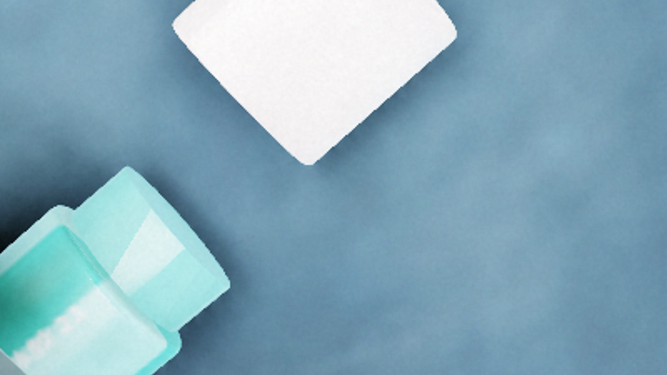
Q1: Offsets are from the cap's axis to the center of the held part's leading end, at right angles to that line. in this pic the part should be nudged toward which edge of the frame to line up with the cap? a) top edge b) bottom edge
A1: a
